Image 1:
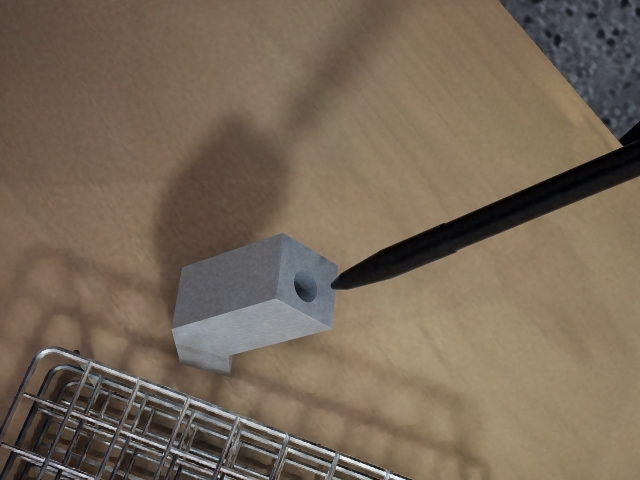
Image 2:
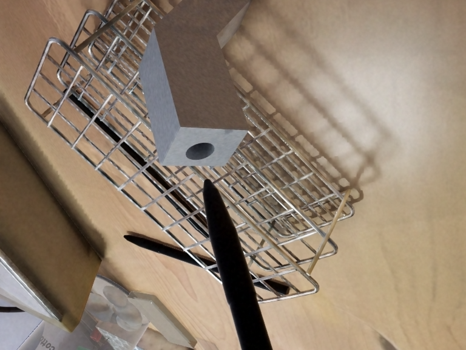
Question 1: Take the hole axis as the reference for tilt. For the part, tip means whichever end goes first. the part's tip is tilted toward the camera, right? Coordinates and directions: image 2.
no
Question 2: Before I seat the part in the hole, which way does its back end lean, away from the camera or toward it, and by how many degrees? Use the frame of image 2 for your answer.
Toward the camera, by 5 degrees.
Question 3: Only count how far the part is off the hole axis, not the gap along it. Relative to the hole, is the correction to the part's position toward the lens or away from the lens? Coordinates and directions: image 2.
Toward the lens
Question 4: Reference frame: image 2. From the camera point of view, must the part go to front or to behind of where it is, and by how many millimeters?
To front, 2.3 mm
